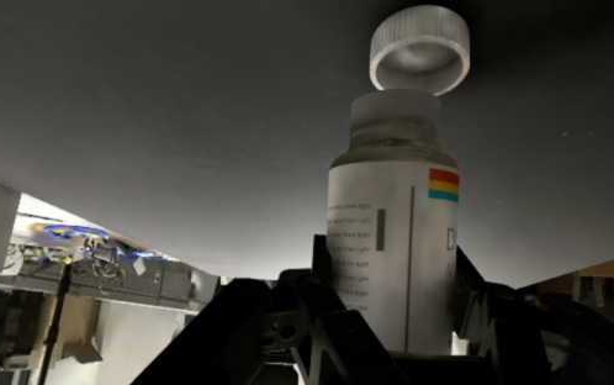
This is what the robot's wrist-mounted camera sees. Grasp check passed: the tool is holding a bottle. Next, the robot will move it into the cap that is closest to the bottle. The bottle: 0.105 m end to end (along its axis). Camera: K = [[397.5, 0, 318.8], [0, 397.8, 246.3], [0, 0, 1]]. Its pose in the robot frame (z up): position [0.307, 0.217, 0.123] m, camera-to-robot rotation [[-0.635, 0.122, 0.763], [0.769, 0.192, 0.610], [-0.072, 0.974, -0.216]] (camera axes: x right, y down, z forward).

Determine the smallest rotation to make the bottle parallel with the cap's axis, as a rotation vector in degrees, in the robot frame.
[10, -9, 0]

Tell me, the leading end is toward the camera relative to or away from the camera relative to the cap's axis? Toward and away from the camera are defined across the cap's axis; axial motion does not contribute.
toward

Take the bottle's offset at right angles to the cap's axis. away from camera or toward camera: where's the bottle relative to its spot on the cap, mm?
toward camera, 4.5 mm

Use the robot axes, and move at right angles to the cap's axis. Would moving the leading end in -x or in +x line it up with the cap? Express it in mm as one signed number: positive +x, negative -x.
-3.8

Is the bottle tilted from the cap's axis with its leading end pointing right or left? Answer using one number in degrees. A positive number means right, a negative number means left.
1

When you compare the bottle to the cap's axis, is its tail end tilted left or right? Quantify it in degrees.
left, 1°

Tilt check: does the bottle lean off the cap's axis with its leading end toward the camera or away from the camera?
toward

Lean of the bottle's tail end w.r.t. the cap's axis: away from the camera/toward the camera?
away

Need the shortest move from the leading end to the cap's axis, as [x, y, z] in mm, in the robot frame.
[-3.8, 8.9, 0.0]

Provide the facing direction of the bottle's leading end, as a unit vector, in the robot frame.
[-0.16, -0.17, -0.97]
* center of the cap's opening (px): (418, 72)
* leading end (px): (395, 105)
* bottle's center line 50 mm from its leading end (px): (390, 232)
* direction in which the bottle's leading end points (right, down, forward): [0.04, -1.00, -0.01]
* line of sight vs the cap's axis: 54°
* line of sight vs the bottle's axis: 71°
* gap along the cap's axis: 17.8 mm
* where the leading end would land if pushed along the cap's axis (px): (396, 66)
